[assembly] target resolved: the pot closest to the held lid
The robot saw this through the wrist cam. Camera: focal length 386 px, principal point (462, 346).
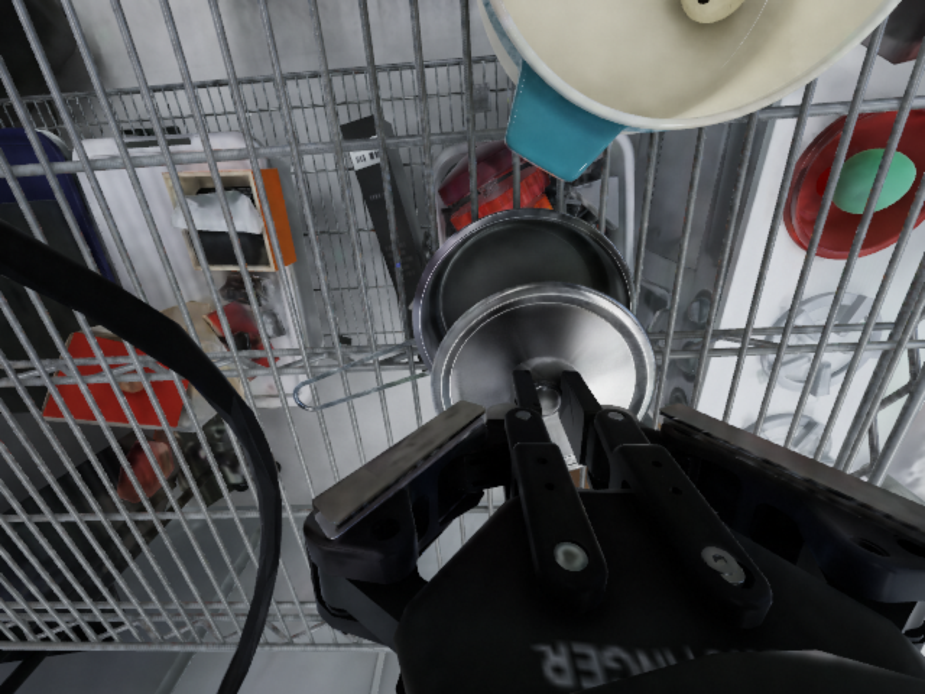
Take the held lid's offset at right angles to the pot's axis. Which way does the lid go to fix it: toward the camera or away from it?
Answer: Toward the camera, 27.4 mm.
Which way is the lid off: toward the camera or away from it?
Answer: Away from the camera, 27.4 mm.
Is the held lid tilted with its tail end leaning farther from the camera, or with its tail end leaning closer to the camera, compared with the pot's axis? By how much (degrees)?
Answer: farther, 1°
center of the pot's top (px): (523, 325)
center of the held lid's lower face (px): (541, 388)
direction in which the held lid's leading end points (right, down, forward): [0.05, -0.43, 0.90]
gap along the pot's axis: 0.0108 m
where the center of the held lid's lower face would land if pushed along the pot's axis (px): (537, 377)
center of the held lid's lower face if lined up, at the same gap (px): (526, 334)
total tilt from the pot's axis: 1°
